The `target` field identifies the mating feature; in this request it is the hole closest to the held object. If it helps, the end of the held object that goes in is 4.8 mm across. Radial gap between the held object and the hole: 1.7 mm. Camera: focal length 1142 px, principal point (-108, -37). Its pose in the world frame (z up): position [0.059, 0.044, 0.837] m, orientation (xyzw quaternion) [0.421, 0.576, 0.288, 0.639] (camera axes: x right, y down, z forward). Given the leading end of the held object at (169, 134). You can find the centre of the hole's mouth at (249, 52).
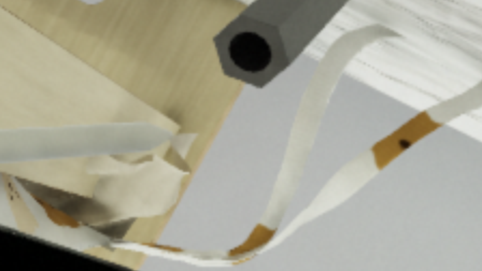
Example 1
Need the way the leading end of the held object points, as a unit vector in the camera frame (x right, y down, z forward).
[0.70, 0.07, 0.72]

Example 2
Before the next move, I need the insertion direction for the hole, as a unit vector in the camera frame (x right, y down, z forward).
[0.58, -0.27, 0.77]

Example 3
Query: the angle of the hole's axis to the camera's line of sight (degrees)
28

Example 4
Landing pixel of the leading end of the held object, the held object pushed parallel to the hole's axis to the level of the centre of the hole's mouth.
(239, 65)

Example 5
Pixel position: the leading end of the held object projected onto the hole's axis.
(181, 119)

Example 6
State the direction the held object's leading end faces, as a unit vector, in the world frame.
[0.83, 0.48, -0.29]

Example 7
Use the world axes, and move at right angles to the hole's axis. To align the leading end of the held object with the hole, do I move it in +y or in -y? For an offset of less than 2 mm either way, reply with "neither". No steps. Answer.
neither

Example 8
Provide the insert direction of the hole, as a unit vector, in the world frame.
[0.82, 0.20, -0.54]

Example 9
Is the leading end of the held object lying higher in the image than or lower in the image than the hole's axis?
Lower

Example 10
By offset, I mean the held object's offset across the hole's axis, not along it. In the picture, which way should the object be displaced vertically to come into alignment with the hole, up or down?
Up

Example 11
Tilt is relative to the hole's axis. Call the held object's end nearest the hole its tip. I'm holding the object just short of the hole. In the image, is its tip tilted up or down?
Down

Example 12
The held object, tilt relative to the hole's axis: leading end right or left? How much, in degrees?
11 degrees right

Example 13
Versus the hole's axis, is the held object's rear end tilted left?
Yes
